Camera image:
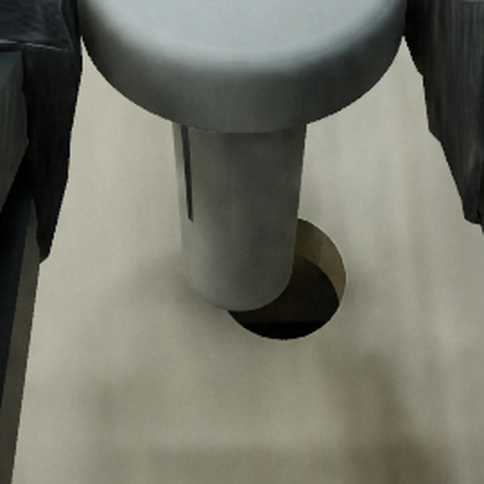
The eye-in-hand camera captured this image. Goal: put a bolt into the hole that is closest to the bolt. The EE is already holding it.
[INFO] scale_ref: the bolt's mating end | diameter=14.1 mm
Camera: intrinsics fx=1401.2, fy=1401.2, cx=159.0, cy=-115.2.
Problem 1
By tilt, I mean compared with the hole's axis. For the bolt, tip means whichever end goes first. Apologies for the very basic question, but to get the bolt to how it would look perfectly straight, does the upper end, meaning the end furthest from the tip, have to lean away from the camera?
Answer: No

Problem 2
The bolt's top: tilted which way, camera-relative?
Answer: Away from the camera.

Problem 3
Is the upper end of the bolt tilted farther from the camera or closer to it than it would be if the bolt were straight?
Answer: farther

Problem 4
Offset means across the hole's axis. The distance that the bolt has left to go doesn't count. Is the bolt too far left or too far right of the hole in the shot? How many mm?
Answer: Left, 5 mm
